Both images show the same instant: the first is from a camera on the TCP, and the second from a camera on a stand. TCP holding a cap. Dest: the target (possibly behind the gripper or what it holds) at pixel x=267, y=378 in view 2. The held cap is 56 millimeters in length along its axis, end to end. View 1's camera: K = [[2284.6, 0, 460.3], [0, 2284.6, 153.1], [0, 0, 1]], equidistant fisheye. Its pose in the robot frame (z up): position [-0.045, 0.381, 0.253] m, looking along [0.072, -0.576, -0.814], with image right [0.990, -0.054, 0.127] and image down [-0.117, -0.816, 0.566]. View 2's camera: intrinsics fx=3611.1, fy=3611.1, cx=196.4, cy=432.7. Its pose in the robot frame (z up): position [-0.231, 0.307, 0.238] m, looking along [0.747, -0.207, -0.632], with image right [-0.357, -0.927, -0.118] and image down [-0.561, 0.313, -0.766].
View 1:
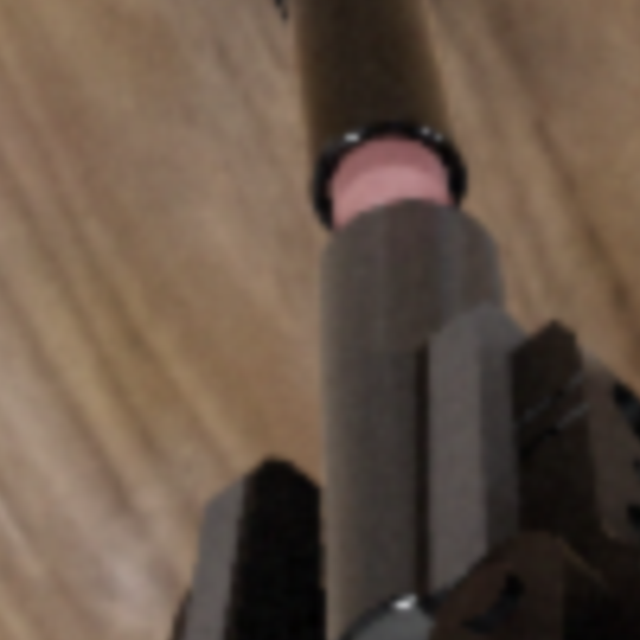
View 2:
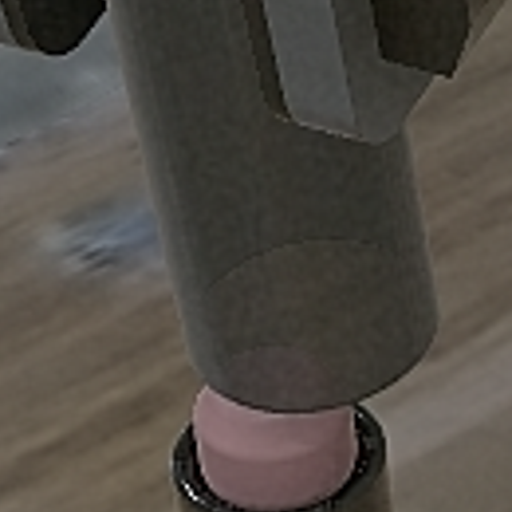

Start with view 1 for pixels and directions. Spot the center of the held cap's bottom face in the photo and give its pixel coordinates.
(411,279)
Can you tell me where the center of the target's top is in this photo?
(396,230)
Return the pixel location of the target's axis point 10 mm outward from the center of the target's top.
(407,293)
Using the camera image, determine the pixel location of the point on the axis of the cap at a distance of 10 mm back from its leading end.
(415,338)
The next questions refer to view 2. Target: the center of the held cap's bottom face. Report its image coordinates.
(312,324)
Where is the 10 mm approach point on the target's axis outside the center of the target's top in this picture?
(252,268)
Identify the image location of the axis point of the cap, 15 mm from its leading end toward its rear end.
(280,167)
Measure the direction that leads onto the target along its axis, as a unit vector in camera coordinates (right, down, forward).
[0.12, 0.77, 0.63]
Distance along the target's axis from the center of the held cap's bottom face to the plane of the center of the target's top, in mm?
3 mm
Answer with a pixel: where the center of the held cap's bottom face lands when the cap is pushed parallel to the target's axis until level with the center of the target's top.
(315,353)
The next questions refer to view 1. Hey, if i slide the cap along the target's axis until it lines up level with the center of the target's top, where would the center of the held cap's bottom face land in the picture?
(408,262)
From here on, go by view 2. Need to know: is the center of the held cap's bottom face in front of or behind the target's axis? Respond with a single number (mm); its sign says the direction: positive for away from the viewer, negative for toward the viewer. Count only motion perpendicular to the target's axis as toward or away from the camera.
2
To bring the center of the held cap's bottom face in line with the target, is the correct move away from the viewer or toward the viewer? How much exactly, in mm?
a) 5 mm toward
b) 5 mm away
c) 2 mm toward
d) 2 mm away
c
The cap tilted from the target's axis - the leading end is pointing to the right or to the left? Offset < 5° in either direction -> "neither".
neither
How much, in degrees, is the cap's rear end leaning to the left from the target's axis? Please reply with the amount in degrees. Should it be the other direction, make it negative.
3
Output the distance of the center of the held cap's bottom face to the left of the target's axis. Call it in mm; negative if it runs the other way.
-4
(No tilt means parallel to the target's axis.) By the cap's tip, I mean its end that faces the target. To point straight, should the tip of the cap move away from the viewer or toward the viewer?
toward
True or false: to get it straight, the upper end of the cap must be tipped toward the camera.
False
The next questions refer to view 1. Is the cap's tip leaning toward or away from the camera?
It's leaning away from the camera.
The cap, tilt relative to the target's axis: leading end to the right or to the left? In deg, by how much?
Right, 3°
